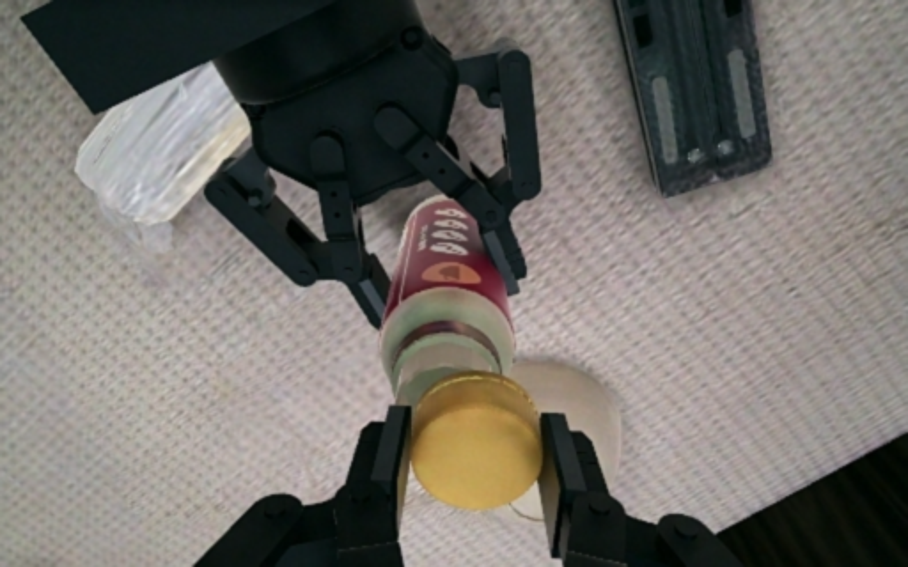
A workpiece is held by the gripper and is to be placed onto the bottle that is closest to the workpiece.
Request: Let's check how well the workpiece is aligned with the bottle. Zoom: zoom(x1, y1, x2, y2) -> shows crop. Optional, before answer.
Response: zoom(360, 260, 650, 550)
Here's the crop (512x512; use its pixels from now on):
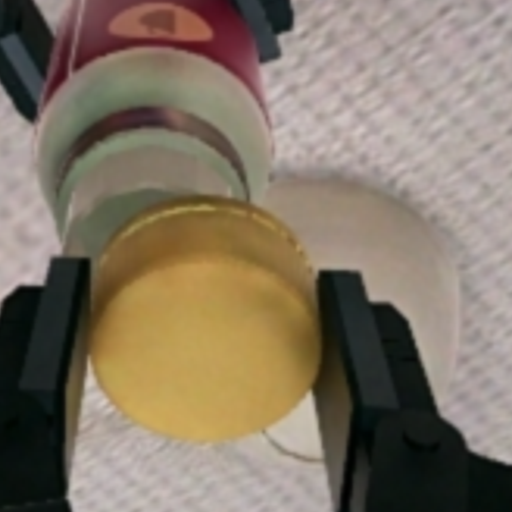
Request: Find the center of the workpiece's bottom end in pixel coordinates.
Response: (204, 288)
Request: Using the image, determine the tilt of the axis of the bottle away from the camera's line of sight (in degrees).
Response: 37
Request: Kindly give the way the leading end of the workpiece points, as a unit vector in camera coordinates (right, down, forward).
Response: [0.03, -0.42, 0.91]
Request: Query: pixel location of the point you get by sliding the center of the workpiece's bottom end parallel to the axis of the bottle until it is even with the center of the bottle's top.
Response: (202, 259)
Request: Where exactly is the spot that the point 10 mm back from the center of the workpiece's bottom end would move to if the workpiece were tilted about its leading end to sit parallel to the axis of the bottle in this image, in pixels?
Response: (206, 325)
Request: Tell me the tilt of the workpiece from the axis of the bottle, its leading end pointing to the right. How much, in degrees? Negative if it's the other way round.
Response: +1
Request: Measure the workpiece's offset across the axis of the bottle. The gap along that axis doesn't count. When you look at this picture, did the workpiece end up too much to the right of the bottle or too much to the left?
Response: right
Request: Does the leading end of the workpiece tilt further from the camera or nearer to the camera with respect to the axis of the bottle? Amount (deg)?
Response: 0°
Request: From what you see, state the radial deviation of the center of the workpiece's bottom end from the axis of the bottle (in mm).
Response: 9.7
